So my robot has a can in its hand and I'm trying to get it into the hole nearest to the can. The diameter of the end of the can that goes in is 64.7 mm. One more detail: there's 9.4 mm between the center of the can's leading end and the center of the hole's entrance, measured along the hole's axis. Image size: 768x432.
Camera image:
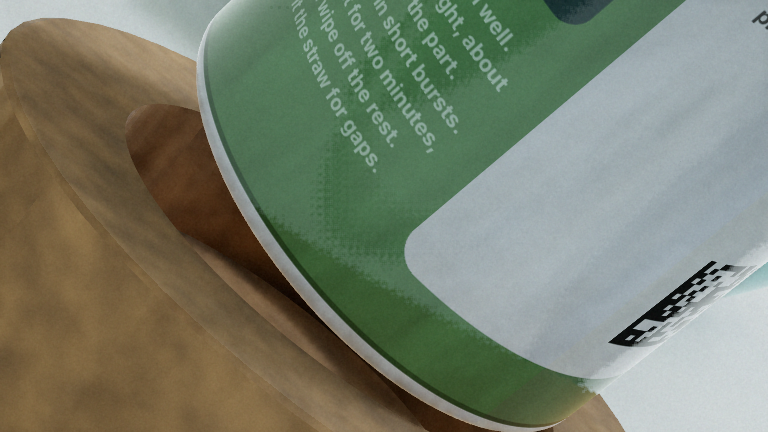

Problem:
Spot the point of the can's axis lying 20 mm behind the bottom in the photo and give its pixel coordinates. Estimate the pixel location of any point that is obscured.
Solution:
(502, 121)
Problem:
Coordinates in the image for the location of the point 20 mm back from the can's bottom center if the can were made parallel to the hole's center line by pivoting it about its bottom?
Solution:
(487, 94)
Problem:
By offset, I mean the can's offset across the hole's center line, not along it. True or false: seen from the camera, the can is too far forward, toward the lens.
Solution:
True
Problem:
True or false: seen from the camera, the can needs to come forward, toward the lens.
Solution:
False
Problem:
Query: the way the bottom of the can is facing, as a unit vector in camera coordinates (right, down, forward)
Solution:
[-0.69, 0.59, 0.43]
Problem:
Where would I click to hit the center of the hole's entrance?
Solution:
(343, 277)
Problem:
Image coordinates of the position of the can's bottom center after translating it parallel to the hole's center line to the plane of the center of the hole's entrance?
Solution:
(340, 277)
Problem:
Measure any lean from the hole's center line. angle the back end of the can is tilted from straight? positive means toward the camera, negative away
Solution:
+11°
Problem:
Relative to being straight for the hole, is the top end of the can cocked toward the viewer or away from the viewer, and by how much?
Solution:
Toward the viewer, 11°
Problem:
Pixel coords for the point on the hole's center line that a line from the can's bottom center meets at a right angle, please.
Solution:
(389, 219)
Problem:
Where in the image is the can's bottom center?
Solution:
(386, 220)
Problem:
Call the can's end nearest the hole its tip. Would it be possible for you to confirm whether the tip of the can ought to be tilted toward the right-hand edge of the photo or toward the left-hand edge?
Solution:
It ought to be tilted toward the right-hand edge.
